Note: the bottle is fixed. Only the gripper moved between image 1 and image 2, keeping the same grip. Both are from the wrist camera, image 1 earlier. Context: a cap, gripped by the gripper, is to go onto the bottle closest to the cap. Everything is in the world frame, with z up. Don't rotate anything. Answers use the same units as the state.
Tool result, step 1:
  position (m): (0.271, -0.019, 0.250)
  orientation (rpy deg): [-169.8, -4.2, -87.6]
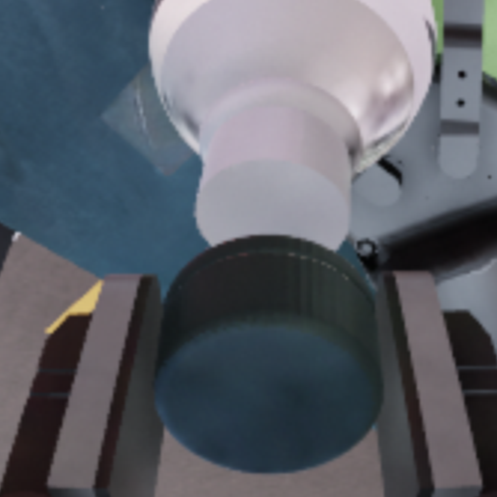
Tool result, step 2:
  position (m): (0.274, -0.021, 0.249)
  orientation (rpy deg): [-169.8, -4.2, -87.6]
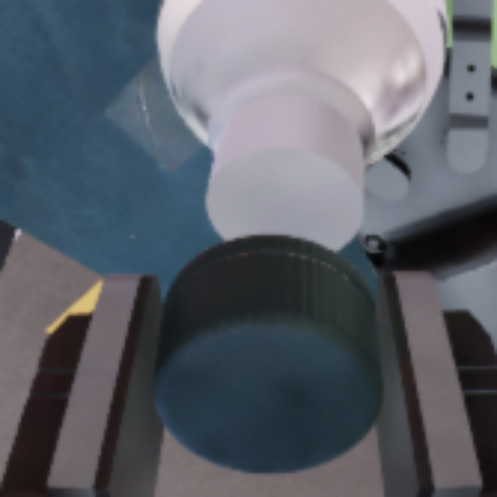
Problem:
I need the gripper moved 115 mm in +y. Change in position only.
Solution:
(0.000, 0.115, 0.000)

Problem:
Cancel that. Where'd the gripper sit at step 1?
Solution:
(0.271, -0.019, 0.250)
